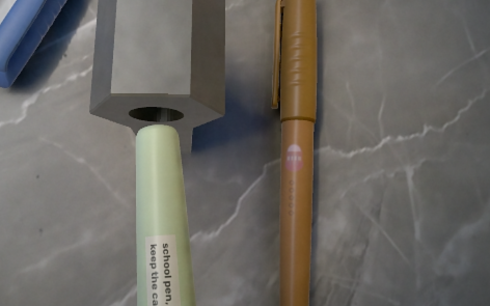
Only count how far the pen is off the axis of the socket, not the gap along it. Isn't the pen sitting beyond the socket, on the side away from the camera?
No
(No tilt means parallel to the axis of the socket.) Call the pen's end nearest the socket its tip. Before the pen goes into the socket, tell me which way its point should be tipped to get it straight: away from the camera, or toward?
Toward
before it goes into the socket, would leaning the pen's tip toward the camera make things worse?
no
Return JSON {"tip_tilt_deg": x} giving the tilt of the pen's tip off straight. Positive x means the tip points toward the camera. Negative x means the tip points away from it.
{"tip_tilt_deg": -8.8}
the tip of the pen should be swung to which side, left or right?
right
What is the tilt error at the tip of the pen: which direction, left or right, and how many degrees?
Left, 5.2°
